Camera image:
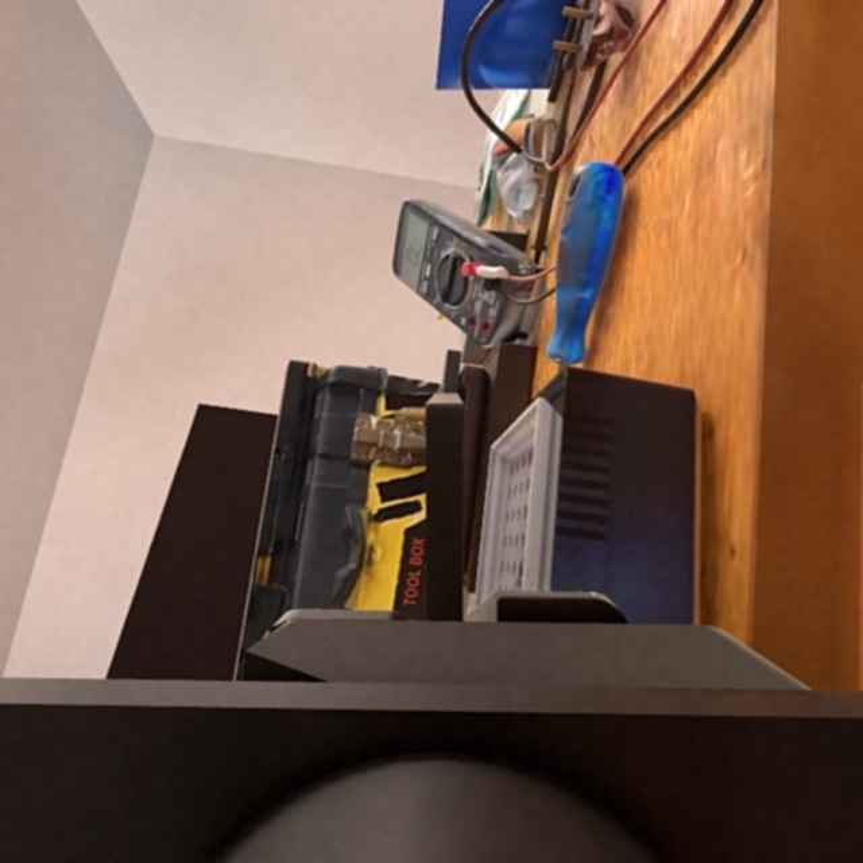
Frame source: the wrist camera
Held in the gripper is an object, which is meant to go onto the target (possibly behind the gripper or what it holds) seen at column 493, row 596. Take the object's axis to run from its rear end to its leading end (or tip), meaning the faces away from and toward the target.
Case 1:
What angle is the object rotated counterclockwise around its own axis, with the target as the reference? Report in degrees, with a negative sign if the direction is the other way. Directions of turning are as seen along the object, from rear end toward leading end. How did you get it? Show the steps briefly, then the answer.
Across its leading end, its midline runs from (458, 772) to (460, 396)
Matched to the target, that would run from (460, 812) to (459, 404)
So it's rolled about 19° clockwise
Answer: -19
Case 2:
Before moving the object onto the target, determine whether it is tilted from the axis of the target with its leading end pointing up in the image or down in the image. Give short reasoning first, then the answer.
Leading end at (459, 591)
10 mm back along its center line: (431, 591)
If it were straight, that would be at (431, 587)
The difference has a component of 3.3 px down in the image
At about 2.94 px/mm, that's 3.3 / 2.94 = 1.1 mm
Its rear end leans asin(1.1 / 10) = 6° that way, so its leading end points up in the image
Answer: Up
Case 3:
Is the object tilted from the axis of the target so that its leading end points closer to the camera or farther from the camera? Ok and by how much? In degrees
Closer, 7°
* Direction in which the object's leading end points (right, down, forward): [1.00, 0.00, -0.03]
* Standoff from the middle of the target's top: 13.1 mm
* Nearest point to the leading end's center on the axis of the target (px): (458, 591)
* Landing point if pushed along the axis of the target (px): (495, 596)
